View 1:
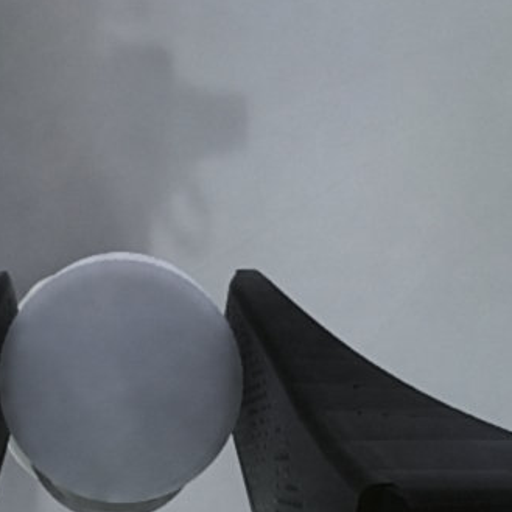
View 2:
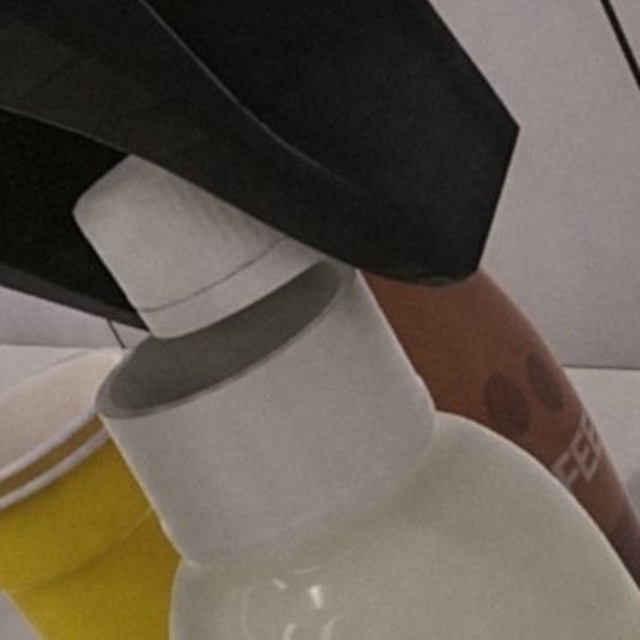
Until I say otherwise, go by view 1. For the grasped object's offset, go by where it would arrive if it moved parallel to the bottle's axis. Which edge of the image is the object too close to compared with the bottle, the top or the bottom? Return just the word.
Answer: top

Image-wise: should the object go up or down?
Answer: Down

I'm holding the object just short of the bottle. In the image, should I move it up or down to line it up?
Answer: down

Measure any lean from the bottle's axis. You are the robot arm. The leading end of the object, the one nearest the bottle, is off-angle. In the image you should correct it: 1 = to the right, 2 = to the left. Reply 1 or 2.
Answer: 2

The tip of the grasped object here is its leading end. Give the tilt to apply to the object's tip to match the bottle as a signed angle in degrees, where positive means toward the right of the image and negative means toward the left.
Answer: -6.3°

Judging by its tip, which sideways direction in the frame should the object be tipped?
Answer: Left

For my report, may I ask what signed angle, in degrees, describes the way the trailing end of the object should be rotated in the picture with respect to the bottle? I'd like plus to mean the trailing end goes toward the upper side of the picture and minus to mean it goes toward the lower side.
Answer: +2.6°

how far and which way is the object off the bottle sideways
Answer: 1 mm right

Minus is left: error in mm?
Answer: 1 mm

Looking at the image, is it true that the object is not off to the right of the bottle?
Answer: No
